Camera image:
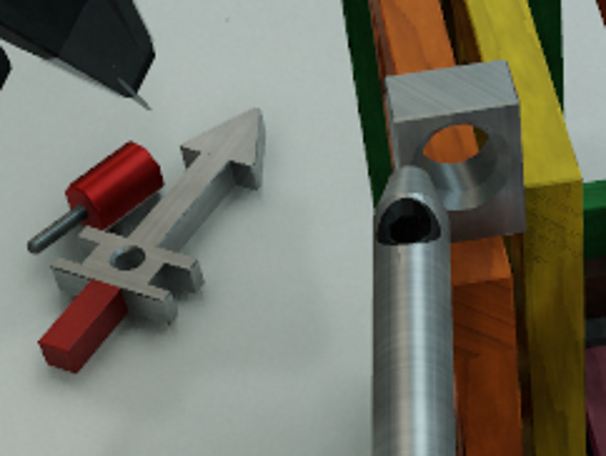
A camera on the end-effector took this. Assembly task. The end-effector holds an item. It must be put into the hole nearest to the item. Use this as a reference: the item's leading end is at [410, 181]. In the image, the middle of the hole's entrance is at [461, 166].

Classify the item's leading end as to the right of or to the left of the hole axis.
Left
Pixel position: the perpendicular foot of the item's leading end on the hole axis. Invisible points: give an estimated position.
[472, 208]
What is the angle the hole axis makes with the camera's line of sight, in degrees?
36.8°
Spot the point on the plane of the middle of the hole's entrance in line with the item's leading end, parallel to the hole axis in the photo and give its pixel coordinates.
[400, 139]
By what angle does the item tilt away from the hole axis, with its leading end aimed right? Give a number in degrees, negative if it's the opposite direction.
8.5
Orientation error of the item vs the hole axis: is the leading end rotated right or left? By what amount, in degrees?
Right, 8.5°
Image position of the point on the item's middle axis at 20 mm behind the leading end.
[412, 323]
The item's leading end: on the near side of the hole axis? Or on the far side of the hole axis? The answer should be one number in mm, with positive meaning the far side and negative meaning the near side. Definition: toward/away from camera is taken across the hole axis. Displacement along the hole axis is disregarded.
-5.2
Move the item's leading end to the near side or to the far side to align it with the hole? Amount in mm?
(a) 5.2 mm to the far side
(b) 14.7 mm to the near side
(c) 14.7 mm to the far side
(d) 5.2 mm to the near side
a
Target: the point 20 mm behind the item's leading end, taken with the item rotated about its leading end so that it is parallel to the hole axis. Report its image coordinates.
[438, 308]
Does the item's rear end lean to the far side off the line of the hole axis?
Yes
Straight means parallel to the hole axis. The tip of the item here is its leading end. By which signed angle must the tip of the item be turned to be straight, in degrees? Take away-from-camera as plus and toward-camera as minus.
+4.0°
